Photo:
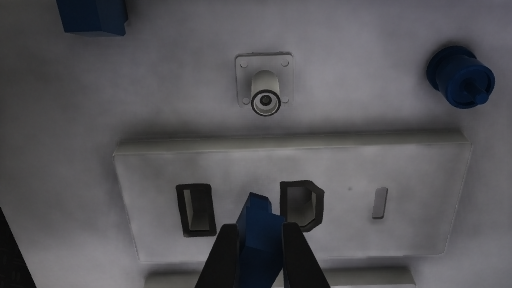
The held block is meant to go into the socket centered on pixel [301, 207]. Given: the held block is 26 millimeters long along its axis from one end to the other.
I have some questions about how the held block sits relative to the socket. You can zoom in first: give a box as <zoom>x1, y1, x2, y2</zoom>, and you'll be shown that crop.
<zoom>140, 58, 370, 288</zoom>
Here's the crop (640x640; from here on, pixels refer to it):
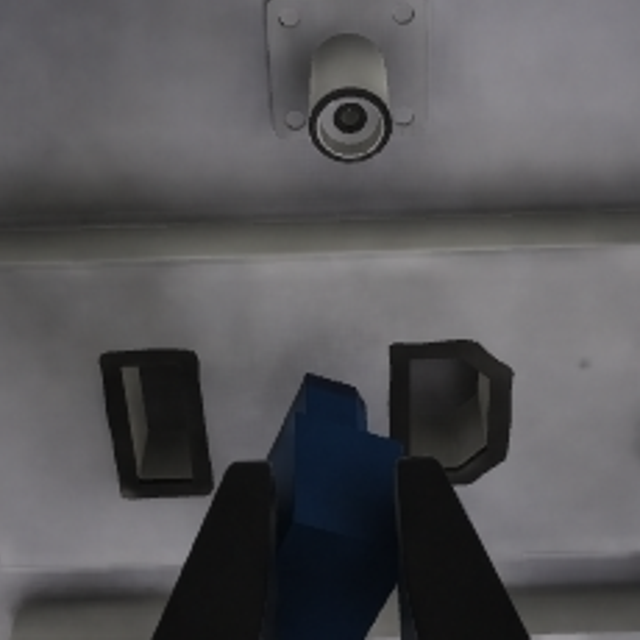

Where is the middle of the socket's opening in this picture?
(449, 417)

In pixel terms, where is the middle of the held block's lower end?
(313, 435)

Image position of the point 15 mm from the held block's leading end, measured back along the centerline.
(314, 530)

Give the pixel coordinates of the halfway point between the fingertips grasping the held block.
(321, 484)

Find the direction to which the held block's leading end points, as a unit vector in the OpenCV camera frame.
[-0.01, -0.52, 0.86]

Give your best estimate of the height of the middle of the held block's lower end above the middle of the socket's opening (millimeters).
11 mm

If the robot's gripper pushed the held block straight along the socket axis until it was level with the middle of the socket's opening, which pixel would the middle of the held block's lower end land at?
(314, 376)

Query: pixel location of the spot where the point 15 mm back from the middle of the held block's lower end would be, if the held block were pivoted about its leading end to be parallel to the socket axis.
(312, 530)

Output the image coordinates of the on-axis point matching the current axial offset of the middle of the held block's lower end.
(457, 477)

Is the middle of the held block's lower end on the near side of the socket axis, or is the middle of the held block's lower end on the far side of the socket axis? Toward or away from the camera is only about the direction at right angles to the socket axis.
near side

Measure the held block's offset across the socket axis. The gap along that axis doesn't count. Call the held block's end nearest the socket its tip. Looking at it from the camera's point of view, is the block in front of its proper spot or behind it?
front
